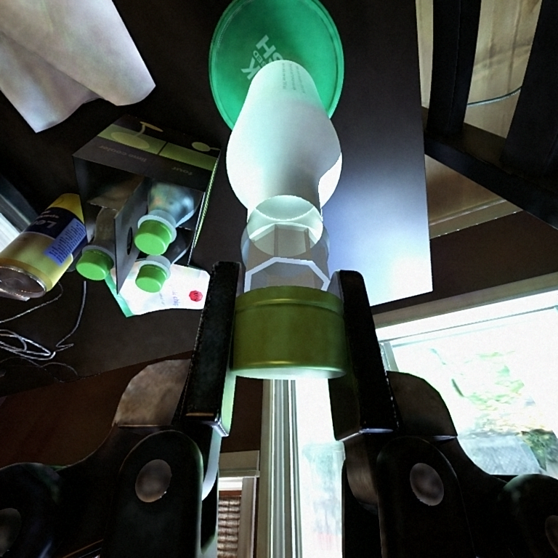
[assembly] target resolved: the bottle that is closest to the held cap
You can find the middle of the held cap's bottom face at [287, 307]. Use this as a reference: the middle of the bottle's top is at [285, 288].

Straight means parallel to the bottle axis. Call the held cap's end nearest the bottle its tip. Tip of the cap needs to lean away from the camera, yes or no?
Yes
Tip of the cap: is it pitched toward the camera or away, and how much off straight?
Toward, 16°
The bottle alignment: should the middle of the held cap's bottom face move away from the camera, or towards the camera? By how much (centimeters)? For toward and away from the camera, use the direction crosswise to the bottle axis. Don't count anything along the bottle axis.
0.3 cm towards
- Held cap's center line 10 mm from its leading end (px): [287, 347]
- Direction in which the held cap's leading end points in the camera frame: [0.02, -0.90, 0.43]
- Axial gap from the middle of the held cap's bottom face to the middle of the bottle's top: 0.4 cm
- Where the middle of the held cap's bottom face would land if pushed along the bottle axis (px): [287, 295]
